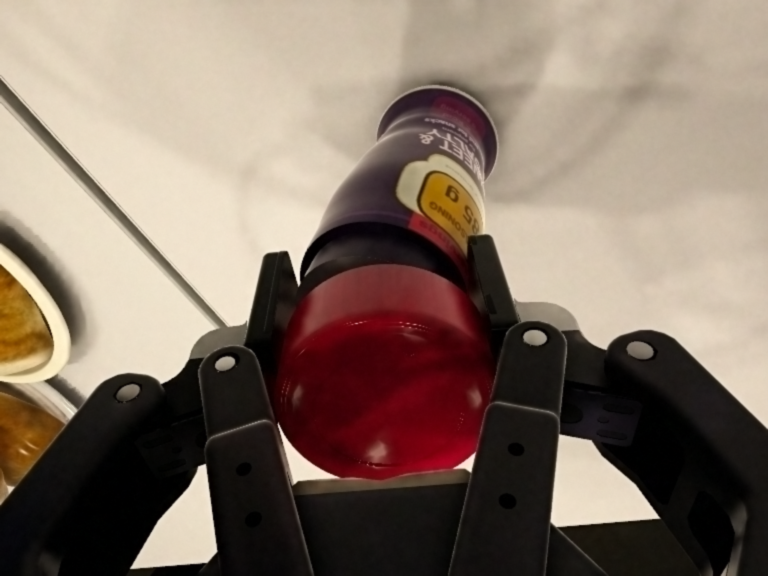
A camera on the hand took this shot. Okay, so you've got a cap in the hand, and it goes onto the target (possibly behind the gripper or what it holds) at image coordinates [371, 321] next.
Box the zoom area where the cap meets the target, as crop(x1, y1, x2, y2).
crop(170, 150, 510, 490)
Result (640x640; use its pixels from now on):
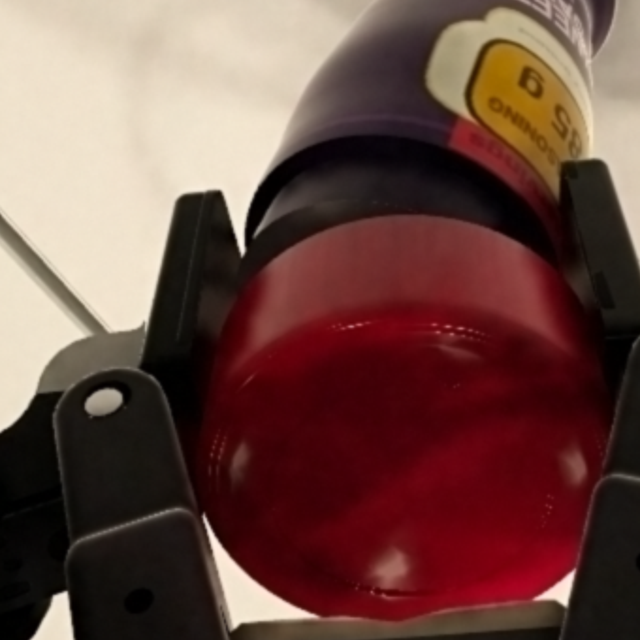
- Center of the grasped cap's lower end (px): [407, 382]
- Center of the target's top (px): [378, 323]
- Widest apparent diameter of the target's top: 302 px
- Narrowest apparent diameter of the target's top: 214 px
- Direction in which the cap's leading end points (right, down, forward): [-0.01, -0.50, 0.86]
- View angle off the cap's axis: 37°
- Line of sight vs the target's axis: 45°
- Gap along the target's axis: 10 mm
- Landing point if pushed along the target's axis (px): [423, 333]
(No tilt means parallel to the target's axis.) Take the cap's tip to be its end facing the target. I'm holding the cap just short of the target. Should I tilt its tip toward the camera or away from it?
Toward the camera.
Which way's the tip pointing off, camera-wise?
Away from the camera.
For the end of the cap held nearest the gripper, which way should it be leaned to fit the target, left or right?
left
